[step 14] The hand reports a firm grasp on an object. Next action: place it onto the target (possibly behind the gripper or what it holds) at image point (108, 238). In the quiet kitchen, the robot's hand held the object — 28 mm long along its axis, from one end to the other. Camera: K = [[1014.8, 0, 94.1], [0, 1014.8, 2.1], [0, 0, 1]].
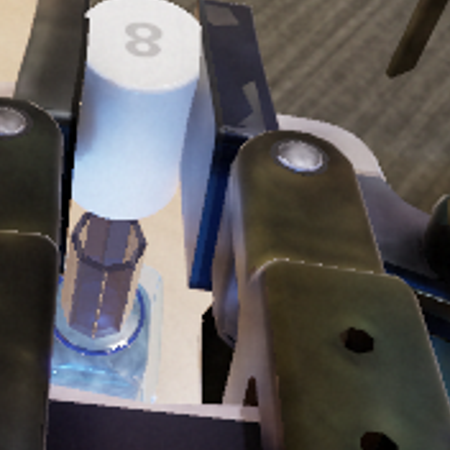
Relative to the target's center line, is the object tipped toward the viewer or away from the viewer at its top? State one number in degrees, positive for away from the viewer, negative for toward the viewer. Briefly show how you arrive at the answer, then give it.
If it were straight, the object would be seen about 36° from end-on
It's seen about 37° from end-on
Its top leans 37 - 36 = 1° away from the viewer, so its lower end points toward the viewer
Final answer: +1

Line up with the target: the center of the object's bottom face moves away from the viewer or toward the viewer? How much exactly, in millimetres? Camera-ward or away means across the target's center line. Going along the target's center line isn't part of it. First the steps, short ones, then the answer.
Lower end at (119, 168), target at (108, 238)
Gap along the axis ≈ 33.4 mm
Pushed straight on, it lands at (98, 285)
Its miss has a component of 47.4 px toward the viewer
Scale that way ≈ 5.13 px/mm
Offset = 47.4 / 5.13 = 9.2 mm
Final answer: 9.2 mm away
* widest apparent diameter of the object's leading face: 122 px
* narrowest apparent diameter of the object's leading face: 99 px
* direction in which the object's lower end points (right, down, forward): [-0.10, 0.71, 0.70]
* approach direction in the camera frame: [-0.09, 0.70, 0.70]
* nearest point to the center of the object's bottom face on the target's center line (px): (130, 120)
